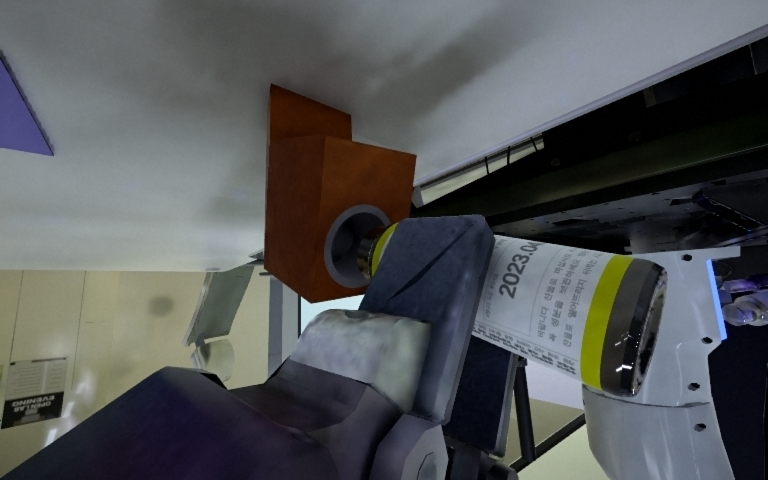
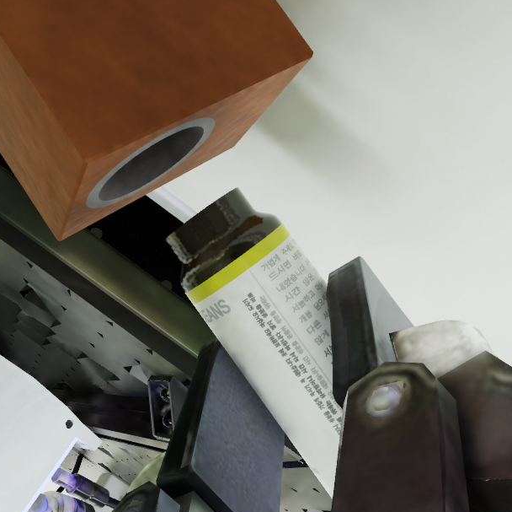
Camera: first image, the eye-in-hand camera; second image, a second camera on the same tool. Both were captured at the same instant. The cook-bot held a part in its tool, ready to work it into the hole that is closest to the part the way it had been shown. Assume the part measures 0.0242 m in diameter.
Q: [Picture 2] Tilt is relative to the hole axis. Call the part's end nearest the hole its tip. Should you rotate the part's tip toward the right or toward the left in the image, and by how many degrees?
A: Toward the right, 2°

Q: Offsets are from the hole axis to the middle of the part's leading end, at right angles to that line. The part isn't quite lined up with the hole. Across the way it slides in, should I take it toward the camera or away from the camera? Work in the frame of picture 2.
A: away

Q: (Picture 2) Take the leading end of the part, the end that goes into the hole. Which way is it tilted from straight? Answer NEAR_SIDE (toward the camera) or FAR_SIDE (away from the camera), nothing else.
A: NEAR_SIDE

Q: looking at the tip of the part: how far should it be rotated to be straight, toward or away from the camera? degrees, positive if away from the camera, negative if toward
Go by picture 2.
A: +2°

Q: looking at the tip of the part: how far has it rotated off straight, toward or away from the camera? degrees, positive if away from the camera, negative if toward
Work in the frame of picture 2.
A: -2°

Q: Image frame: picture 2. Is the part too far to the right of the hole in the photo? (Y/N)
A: Y

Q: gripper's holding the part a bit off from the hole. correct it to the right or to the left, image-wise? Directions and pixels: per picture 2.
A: to the left

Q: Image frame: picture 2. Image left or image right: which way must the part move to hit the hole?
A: Image left
